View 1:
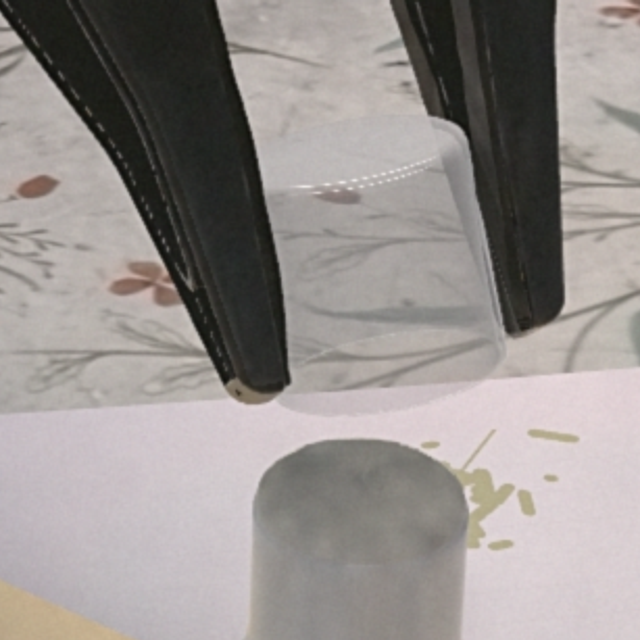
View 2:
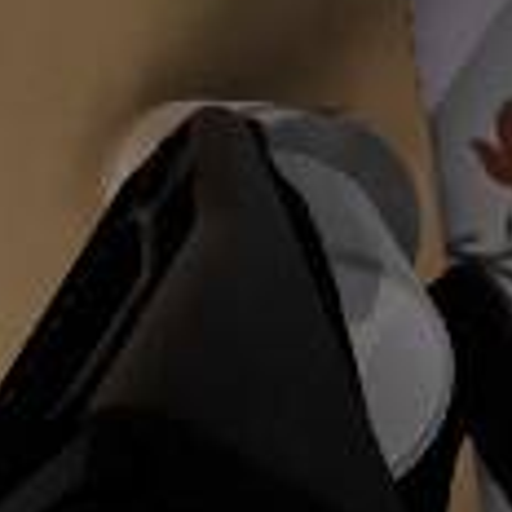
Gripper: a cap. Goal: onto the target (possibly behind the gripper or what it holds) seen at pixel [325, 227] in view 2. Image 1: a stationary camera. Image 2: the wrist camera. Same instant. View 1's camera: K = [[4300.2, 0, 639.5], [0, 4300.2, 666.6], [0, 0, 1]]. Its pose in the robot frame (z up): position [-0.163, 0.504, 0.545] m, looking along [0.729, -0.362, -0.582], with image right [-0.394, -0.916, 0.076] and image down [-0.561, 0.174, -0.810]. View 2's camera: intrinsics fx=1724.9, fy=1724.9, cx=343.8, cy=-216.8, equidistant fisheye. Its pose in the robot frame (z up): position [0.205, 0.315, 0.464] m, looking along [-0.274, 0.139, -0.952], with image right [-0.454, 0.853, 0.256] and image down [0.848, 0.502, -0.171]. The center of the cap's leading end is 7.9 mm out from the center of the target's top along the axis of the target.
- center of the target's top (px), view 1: (362, 477)
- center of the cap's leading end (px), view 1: (389, 372)
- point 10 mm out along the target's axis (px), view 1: (366, 399)
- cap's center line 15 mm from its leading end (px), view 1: (365, 241)
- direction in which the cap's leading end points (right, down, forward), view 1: [0.15, 0.91, 0.40]
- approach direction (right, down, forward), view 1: [-0.08, 0.81, 0.58]
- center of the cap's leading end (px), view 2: (261, 274)
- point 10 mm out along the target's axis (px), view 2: (350, 234)
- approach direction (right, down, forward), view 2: [-0.26, 0.17, 0.95]
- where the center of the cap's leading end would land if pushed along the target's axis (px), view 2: (245, 266)
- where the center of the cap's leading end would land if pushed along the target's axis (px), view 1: (386, 433)
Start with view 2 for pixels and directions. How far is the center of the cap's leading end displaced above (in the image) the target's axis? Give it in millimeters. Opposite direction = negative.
-4.0
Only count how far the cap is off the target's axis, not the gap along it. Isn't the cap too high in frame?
No
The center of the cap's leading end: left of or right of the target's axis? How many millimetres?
8.5 mm left
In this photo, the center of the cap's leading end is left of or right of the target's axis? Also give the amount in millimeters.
8.5 mm left
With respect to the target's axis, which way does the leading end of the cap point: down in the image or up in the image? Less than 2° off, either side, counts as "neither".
up
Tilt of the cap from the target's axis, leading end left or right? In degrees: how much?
1° right
